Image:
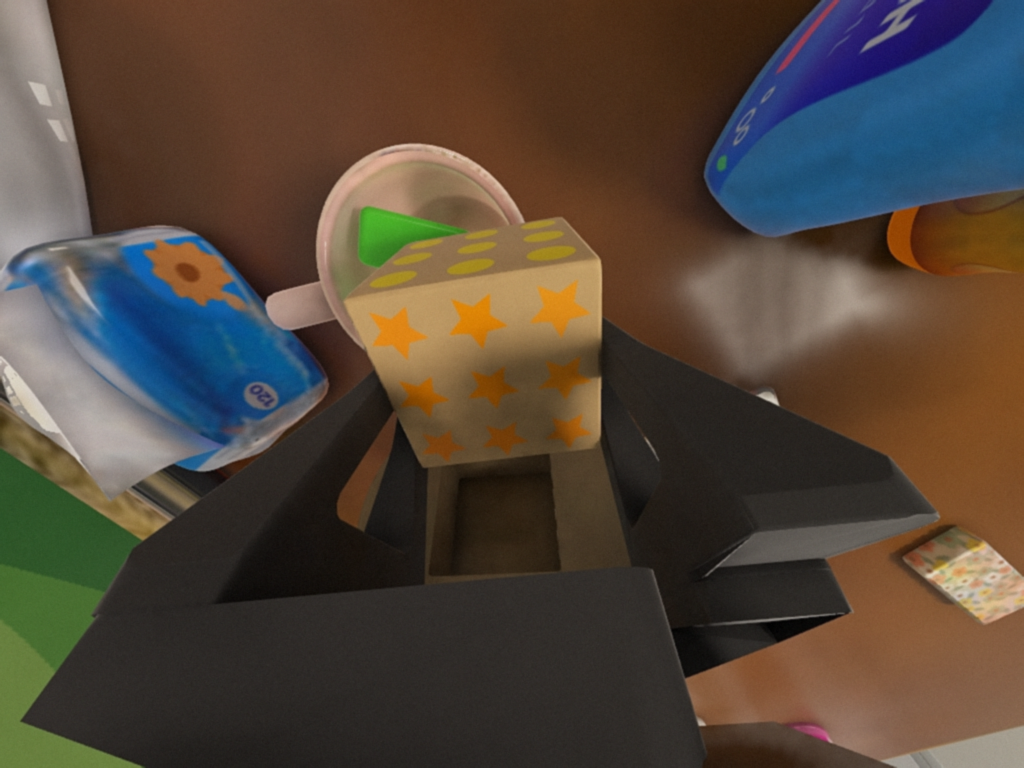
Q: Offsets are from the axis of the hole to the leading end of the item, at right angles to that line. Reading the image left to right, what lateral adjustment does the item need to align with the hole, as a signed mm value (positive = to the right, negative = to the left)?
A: -19 mm
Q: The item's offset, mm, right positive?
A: 19 mm
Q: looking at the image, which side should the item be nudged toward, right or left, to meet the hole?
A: left
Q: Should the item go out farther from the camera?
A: No
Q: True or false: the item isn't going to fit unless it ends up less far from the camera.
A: True
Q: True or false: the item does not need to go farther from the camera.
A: True
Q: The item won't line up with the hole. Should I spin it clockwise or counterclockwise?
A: Spin it 2° clockwise.
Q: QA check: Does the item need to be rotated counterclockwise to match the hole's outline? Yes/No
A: No
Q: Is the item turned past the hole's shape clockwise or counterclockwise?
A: counterclockwise
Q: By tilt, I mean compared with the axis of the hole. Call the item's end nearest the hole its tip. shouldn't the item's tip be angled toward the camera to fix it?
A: no
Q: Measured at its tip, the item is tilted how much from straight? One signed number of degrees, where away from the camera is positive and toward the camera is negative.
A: -16°
